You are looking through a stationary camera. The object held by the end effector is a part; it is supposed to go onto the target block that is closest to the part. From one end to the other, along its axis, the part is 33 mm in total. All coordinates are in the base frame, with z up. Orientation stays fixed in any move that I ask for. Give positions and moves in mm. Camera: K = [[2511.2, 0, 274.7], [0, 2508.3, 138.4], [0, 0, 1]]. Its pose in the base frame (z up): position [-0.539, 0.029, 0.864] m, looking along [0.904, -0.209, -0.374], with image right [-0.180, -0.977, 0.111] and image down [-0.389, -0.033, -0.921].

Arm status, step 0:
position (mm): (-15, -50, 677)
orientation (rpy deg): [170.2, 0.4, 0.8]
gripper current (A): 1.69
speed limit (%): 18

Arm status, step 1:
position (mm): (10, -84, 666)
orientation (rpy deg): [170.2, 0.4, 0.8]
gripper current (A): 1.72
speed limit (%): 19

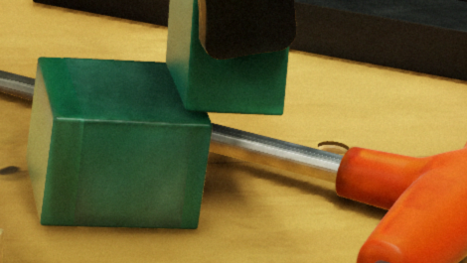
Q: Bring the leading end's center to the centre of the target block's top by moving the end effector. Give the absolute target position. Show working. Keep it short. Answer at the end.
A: Now at (10, -84, 666)
Move by (-1, 24, 0)
x: 10 - 1 = 9
y: -84 + 24 = -60
z: 666 + 0 = 666
=> (9, -60, 666)
